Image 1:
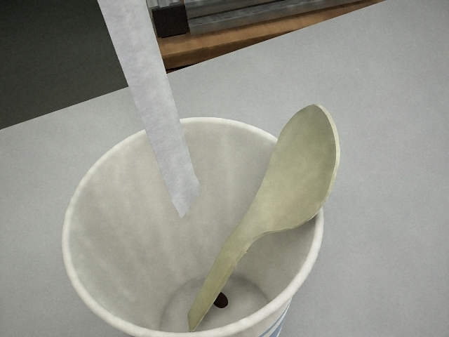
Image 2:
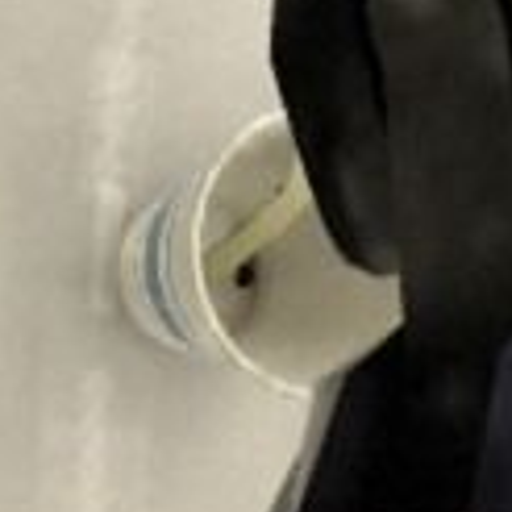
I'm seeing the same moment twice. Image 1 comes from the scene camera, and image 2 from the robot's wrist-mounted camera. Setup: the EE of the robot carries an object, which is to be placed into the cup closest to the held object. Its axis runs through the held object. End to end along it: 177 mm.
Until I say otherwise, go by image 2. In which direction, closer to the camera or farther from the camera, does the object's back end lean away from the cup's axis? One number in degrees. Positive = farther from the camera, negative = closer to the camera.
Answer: -1

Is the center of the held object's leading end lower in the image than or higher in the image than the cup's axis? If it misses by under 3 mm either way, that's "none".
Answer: none

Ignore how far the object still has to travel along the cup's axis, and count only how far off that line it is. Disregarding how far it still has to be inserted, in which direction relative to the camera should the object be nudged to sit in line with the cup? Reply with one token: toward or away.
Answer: away

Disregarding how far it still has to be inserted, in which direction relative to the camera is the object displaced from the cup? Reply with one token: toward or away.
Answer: toward
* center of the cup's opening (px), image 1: (190, 210)
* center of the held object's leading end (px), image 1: (191, 204)
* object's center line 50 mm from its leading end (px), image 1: (156, 98)
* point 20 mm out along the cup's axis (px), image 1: (182, 173)
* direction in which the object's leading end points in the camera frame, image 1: [0.12, 0.61, 0.78]
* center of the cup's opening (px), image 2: (329, 251)
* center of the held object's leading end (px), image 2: (328, 247)
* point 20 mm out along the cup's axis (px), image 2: (366, 245)
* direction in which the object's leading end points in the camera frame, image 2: [-0.56, 0.10, 0.82]
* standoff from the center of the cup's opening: 1.2 mm
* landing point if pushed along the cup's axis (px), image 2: (326, 247)
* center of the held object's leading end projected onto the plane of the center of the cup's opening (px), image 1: (191, 206)
